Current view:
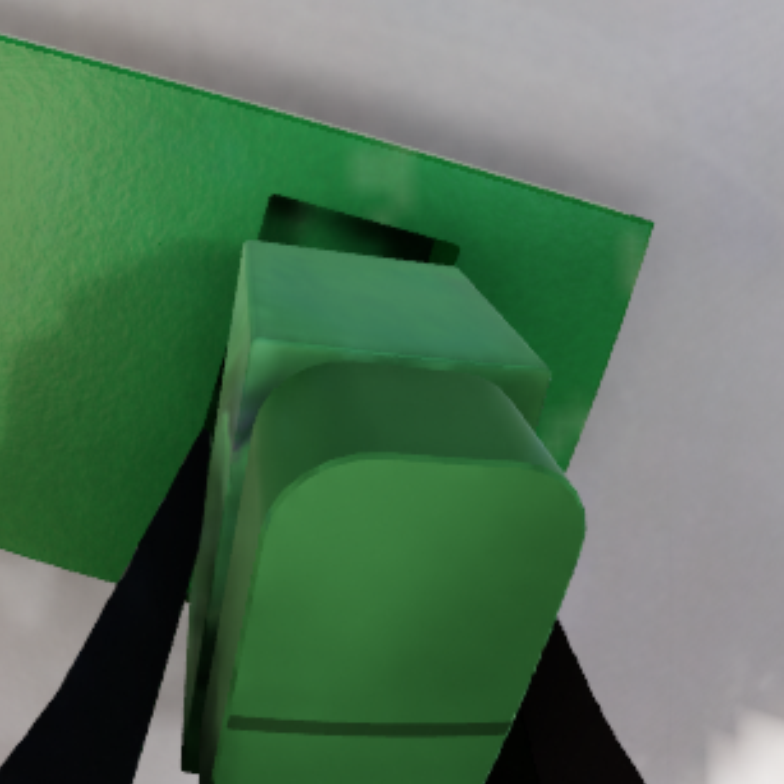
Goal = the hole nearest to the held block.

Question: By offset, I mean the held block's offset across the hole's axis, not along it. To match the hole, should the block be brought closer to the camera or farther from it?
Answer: Closer
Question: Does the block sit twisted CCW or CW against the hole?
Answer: It sits twisted 7° CCW.
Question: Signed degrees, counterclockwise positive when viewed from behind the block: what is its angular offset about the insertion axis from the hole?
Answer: +7
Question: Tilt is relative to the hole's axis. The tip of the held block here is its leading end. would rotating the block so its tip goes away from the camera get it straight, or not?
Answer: yes
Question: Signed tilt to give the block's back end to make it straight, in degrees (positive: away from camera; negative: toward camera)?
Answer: -4°
